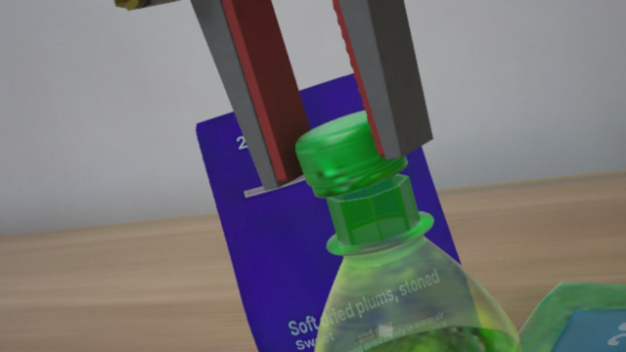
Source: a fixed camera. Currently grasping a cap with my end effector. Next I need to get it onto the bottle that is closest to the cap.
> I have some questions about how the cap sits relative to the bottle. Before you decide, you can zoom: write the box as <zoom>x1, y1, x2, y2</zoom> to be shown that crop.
<zoom>290, 100, 430, 240</zoom>
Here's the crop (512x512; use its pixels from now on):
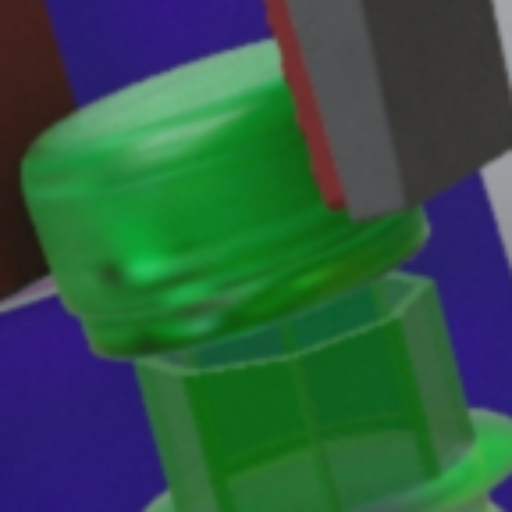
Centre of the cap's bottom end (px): (261, 292)
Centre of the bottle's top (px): (283, 320)
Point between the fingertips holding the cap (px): (203, 200)
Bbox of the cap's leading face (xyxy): [92, 224, 430, 362]
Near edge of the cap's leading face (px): (270, 328)
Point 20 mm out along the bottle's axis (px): (218, 79)
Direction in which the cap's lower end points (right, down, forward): [0.33, 0.92, 0.18]
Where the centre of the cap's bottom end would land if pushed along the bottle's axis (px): (272, 334)

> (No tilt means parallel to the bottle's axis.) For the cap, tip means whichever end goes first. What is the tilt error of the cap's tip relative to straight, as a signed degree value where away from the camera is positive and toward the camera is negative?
-2.0°

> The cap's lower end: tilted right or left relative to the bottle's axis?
Right

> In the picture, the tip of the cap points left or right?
right

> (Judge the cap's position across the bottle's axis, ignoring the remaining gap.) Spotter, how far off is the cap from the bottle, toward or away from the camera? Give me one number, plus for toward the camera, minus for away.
+3 mm

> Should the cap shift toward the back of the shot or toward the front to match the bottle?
Toward the back
